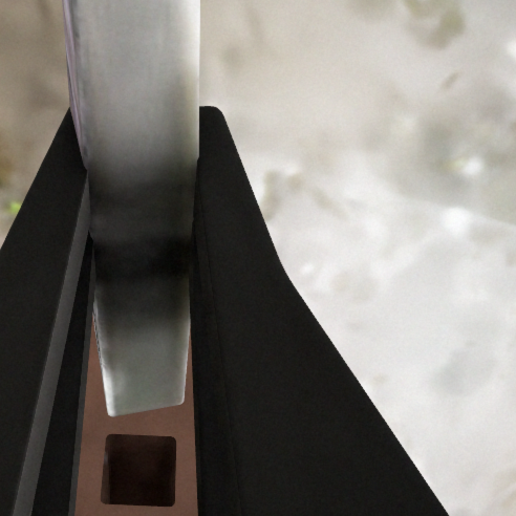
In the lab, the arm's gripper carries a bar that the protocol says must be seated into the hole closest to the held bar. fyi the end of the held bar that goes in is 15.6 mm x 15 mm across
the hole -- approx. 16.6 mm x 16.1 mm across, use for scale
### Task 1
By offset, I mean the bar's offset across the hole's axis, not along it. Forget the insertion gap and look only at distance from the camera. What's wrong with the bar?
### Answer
Too far from the camera.
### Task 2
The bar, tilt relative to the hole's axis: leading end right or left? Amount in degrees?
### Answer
Right, 1°
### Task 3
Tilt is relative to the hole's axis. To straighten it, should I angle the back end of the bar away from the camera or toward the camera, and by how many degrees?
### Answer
Away from the camera, 9 degrees
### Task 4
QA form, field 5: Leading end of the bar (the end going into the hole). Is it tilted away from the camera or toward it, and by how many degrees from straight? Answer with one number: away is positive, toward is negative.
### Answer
9°
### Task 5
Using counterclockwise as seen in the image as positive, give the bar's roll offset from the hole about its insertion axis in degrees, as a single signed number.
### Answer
13
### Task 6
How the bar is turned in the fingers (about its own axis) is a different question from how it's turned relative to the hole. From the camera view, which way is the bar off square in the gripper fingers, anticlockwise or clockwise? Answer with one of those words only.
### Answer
anticlockwise
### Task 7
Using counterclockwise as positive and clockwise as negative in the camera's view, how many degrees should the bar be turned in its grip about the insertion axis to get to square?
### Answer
-12°
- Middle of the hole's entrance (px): [139, 469]
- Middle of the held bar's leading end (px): [139, 375]
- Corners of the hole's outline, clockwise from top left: [105, 433], [176, 436], [174, 507], [99, 503]
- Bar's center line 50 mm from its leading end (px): [135, 247]
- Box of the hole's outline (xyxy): [99, 433, 176, 507]
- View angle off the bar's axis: 23°
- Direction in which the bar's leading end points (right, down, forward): [0.00, 0.53, 0.85]
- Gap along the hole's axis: 34.2 mm
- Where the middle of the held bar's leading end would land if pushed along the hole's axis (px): [139, 456]
